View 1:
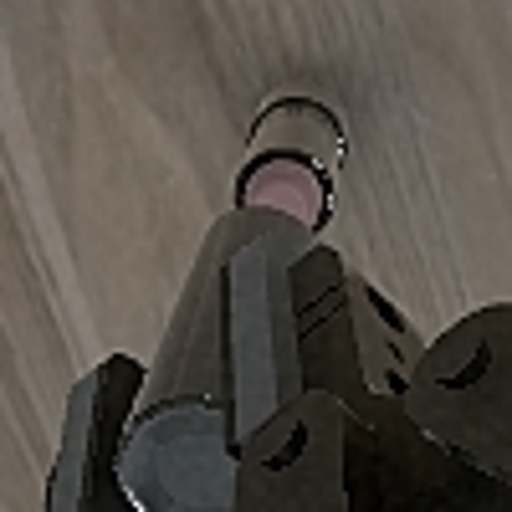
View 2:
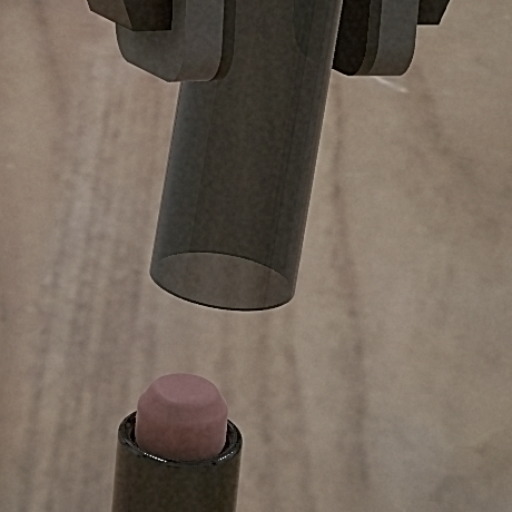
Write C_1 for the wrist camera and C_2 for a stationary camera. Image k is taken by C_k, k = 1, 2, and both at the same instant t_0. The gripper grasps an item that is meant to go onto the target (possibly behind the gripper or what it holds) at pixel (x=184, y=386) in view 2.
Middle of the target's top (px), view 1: (281, 208)
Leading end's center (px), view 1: (261, 266)
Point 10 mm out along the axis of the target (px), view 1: (277, 225)
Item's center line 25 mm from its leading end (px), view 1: (239, 343)
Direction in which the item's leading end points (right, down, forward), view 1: [-0.04, -0.19, 0.98]
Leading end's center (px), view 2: (222, 281)
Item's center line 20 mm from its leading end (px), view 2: (245, 135)
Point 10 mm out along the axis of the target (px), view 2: (190, 317)
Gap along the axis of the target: 13.1 mm
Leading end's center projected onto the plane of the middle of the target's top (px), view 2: (213, 372)
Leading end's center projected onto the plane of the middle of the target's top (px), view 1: (267, 242)
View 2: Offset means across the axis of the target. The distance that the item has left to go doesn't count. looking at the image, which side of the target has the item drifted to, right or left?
right
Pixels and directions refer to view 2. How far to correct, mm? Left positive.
3.5 mm
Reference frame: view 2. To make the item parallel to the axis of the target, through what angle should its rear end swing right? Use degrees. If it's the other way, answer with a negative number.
-4
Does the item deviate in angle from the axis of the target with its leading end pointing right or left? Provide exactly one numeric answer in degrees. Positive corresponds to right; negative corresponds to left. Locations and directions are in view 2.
-4
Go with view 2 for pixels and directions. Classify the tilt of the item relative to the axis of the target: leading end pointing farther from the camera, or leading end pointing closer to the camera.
Closer
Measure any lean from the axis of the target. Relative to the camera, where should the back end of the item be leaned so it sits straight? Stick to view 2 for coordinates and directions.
Toward the camera
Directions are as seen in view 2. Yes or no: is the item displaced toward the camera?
No
